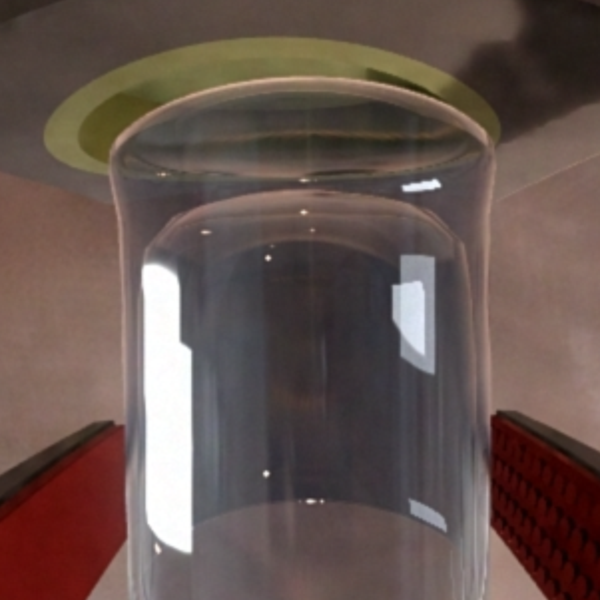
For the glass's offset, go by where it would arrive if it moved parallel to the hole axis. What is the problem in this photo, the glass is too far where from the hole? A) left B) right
B
